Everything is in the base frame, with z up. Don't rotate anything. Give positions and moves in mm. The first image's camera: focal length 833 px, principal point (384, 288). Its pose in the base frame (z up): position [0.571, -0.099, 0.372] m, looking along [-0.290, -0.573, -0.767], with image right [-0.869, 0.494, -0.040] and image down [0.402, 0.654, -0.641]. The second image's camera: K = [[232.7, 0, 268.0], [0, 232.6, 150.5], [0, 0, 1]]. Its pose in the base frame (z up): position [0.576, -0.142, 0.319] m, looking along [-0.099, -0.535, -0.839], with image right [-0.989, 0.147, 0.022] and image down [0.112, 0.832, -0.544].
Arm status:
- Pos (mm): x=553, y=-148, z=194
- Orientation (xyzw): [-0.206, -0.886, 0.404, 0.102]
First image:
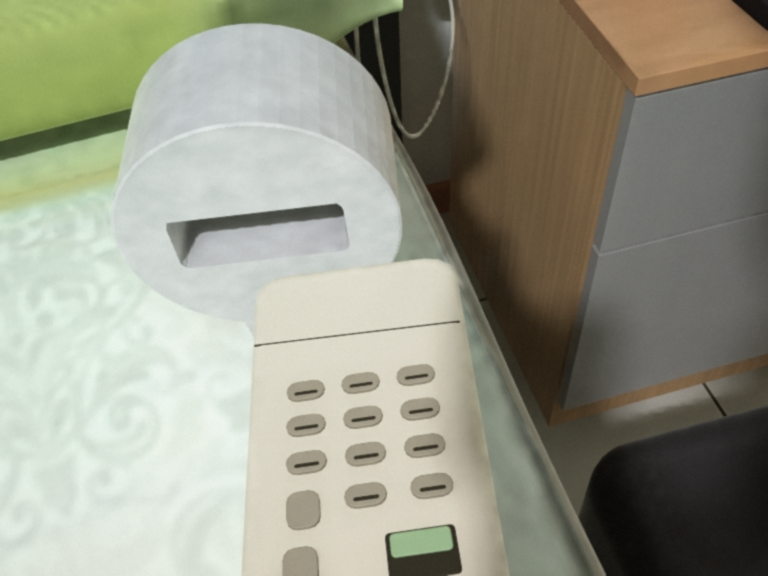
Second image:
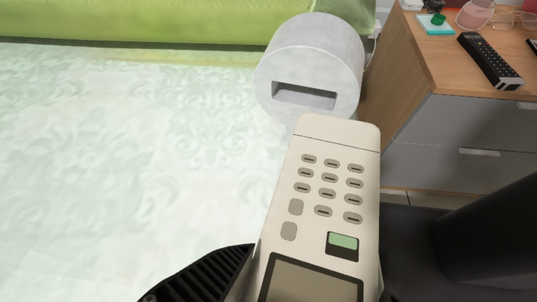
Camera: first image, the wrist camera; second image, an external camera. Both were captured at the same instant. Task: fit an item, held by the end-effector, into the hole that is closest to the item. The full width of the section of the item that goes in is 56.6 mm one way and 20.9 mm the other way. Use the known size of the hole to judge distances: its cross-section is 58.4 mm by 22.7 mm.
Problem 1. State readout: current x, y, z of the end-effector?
x=553, y=-148, z=194
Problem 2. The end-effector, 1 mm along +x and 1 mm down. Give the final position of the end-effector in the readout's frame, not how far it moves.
x=554, y=-148, z=193
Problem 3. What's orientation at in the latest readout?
[-0.206, -0.886, 0.404, 0.102]
